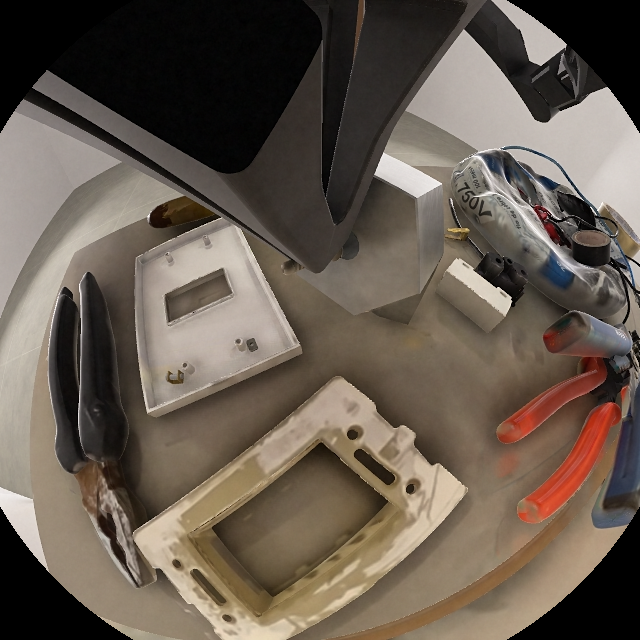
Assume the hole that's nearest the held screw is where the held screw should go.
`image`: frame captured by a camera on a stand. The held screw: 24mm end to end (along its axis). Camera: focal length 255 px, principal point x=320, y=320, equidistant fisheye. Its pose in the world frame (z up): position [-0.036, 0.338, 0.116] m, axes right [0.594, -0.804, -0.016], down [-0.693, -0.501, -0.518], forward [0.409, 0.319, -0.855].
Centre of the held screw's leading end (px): x=334, y=249
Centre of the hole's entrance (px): x=343, y=243
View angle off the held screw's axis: 29 degrees
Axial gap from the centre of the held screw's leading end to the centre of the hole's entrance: 1 mm
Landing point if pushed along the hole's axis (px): x=337, y=248
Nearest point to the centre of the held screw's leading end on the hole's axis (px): x=340, y=244
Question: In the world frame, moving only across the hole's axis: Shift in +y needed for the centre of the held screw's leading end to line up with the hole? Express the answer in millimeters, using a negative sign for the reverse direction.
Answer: -2
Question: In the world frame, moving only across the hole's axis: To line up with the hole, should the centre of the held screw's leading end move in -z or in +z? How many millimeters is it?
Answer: +z, 2 mm
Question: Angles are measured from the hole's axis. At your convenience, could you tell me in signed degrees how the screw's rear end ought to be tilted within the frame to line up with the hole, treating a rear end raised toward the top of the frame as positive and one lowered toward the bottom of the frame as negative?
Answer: -6°
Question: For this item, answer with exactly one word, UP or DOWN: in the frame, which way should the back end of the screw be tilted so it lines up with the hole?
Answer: DOWN
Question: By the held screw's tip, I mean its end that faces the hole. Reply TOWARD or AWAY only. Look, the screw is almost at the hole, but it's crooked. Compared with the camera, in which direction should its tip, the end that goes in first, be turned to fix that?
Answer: TOWARD
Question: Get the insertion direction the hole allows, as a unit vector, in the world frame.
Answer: [0.97, 0.00, -0.24]
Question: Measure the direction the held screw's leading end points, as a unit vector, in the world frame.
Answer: [0.89, 0.04, -0.45]
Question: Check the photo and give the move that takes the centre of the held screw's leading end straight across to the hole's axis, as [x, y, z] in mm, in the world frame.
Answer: [0.6, -1.6, 2.4]
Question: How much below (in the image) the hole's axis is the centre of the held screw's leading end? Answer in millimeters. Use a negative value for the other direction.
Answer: 0
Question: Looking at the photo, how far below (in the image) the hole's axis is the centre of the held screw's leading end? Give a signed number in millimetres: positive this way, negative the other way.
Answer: 0
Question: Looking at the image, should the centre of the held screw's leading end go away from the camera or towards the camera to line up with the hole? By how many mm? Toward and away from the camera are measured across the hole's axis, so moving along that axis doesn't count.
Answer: Towards, 3 mm
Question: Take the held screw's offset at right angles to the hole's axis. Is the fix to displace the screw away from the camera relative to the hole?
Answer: No
